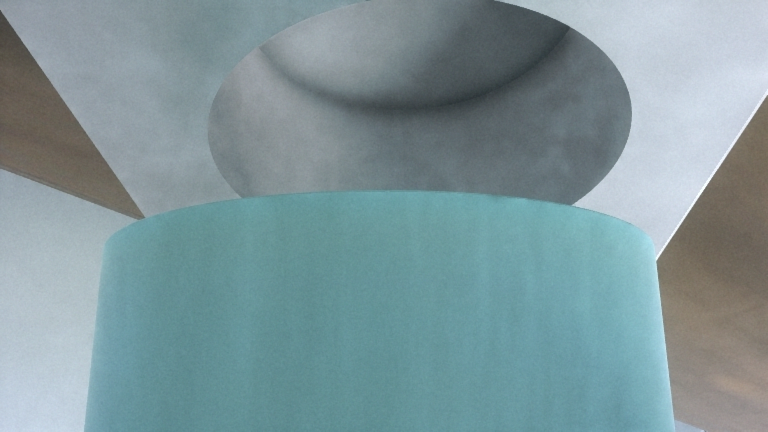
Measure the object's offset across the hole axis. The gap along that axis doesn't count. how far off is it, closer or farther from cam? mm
closer, 11.7 mm
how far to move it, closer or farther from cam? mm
farther, 11.7 mm
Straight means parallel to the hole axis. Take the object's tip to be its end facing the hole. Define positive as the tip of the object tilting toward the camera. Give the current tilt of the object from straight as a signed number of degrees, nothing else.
15
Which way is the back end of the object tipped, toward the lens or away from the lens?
Away from the lens
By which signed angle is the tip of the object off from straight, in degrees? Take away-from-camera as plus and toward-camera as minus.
-15°
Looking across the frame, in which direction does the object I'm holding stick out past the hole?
To the left.
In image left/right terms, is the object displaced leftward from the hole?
Yes
